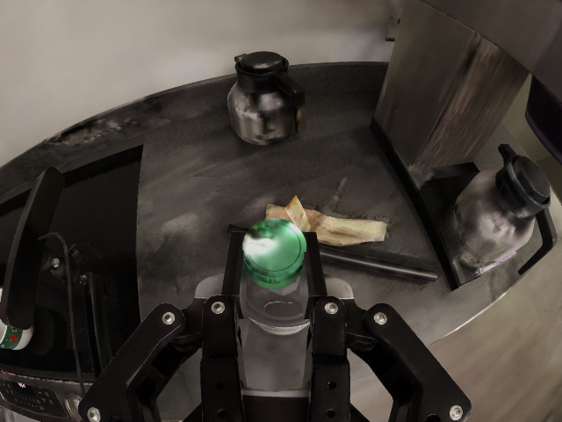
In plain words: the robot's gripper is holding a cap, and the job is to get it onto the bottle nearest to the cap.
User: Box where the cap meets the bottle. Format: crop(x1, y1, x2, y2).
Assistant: crop(230, 230, 330, 330)
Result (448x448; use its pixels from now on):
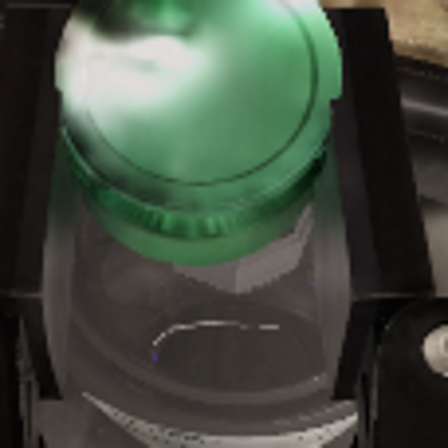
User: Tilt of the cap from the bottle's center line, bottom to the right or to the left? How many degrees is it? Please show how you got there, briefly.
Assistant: Bottom at [195, 138]
10 mm back along its center line: [195, 106]
If it were straight, that would be at [193, 107]
The difference has a component of 2.4 px to the right
At about 9.19 px/mm, that's 2.4 / 9.19 = 0.3 mm
Its upper end leans asin(0.3 / 10) = 2° that way, so its bottom points to the left
Answer: Left, 2°
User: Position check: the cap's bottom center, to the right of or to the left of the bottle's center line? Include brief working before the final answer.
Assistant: Bottom at [195, 138], bottle at [234, 179]
Gap along the axis ≈ 24.8 mm
Pushed straight on, it lands at [200, 200]
Its miss has a component of 34.5 px to the left
Scale that way ≈ 7.27 px/mm
Offset = 34.5 / 7.27 = 4.7 mm
Answer: Left
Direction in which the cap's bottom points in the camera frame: [-0.03, 0.53, 0.85]
